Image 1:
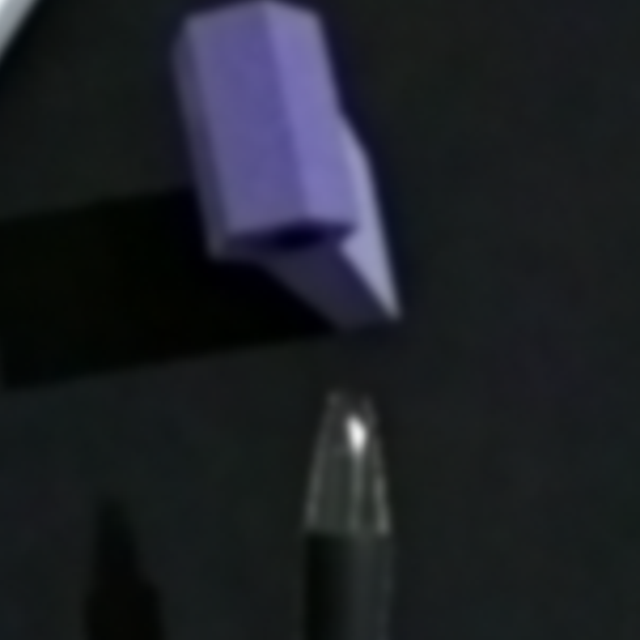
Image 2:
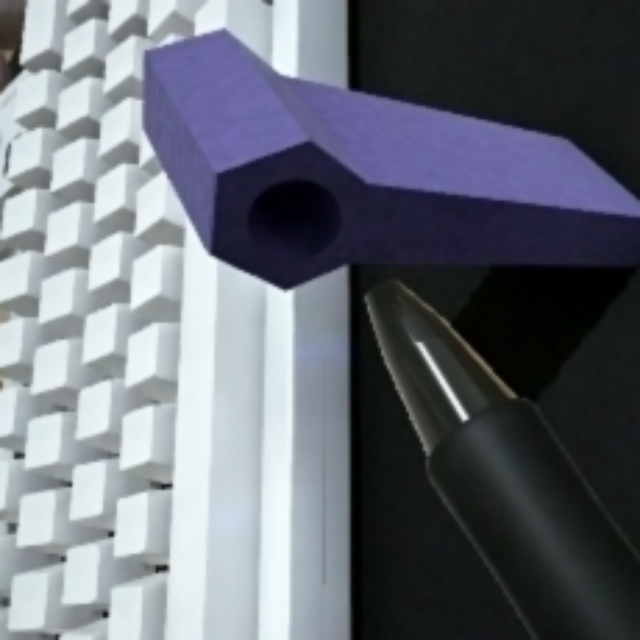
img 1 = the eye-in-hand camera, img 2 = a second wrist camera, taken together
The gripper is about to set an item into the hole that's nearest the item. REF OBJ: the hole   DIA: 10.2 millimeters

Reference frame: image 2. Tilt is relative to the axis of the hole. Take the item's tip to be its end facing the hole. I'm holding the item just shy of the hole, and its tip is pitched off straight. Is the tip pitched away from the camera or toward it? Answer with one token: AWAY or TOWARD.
TOWARD
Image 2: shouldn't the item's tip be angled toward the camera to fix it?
no
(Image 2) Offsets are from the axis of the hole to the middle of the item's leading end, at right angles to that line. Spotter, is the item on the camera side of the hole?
Yes
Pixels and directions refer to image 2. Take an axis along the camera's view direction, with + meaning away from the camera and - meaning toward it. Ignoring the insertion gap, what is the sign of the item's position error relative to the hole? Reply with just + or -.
-
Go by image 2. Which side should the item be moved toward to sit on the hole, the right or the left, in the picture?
left
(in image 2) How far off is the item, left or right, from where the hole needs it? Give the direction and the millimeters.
3.1 mm right
